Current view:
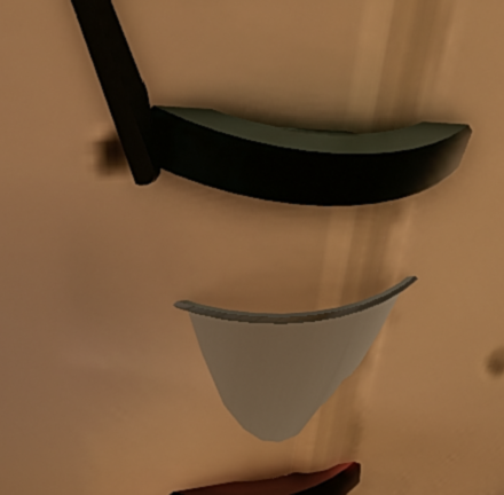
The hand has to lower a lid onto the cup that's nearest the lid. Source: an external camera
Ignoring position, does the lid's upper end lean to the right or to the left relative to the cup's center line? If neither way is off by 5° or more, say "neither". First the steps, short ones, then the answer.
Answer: Bottom at (265, 65)
10 mm back along its center line: (277, 15)
If it were straight, that would be at (270, 13)
The difference has a component of 7.8 px to the right
At about 5.63 px/mm, that's 7.8 / 5.63 = 1.4 mm
Its upper end leans asin(1.4 / 10) = 8° that way, so its bottom points to the left
So: right
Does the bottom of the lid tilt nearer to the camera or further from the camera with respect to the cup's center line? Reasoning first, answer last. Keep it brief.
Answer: Bottom at (265, 65)
10 mm back along its center line: (277, 15)
If it were straight, that would be at (270, 13)
The difference has a component of 1.4 px nearer to the camera
At about 2.09 px/mm, that's 1.4 / 2.09 = 0.7 mm
Its upper end leans asin(0.7 / 10) = 4° that way, so its bottom points further from the camera
So: further
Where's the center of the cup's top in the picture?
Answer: (259, 193)
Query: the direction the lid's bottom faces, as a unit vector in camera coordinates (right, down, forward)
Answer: [-0.22, 0.73, 0.64]
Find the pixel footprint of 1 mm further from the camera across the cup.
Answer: 2.7
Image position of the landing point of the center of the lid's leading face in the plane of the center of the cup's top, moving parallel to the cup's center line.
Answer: (254, 194)
